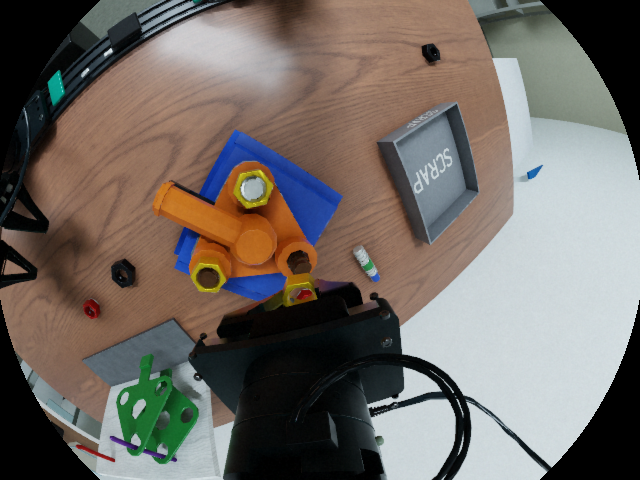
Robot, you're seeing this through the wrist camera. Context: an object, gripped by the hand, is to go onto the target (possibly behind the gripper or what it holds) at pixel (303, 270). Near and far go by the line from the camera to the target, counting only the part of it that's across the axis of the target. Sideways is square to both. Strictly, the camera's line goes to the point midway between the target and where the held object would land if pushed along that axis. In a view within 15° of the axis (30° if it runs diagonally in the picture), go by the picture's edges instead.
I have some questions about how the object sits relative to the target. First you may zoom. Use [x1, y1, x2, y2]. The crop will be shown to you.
[230, 230, 330, 330]
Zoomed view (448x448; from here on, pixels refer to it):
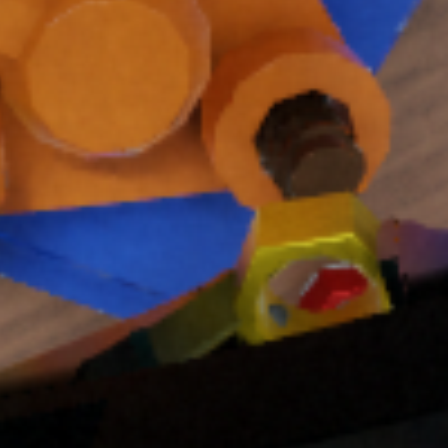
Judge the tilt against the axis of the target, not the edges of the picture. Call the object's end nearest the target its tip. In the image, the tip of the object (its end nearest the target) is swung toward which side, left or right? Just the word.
right
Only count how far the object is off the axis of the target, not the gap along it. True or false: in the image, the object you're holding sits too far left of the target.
True
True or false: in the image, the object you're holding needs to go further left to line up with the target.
False
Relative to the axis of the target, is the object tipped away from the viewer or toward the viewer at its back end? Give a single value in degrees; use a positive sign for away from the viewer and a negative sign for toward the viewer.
-8
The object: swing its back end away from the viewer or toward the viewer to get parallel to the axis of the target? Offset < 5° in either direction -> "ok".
Away
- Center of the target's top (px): (327, 181)
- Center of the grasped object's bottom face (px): (318, 263)
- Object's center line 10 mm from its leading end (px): (319, 292)
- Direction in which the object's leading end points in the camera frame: [-0.09, -0.34, 0.94]
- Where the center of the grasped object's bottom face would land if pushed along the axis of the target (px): (282, 198)
